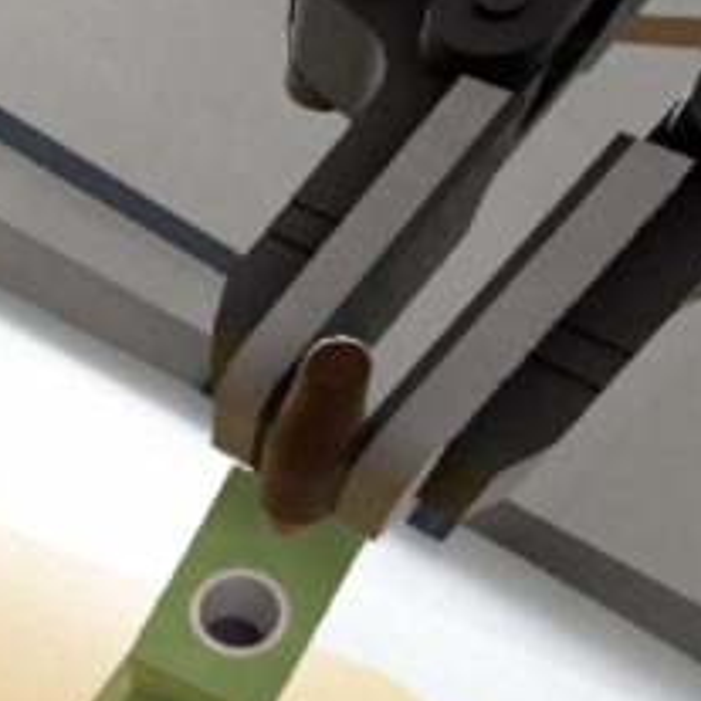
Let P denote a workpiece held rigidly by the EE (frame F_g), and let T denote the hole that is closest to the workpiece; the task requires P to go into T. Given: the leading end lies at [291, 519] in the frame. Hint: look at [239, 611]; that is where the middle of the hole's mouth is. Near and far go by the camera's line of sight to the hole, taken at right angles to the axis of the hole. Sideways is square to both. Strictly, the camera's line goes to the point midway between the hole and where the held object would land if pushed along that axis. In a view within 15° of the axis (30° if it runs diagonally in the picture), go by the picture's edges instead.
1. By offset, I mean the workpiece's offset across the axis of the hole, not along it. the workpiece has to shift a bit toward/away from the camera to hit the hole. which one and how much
toward, 7.2 mm
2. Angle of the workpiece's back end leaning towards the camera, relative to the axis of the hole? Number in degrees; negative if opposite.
0.7
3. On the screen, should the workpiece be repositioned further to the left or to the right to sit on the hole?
It should be repositioned further to the left.
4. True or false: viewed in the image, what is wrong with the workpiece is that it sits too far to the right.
True
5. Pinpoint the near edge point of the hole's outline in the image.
[228, 647]
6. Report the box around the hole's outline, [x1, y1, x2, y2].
[198, 576, 280, 648]
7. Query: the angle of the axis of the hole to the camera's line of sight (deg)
14.4
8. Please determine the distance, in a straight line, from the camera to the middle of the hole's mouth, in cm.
16.2 cm
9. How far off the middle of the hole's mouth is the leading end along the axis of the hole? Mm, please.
Can't tell exactly from nearly end-on: roughly 12 to 29 mm. A side view would settle it.
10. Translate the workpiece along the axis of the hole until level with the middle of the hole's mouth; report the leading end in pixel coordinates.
[273, 572]
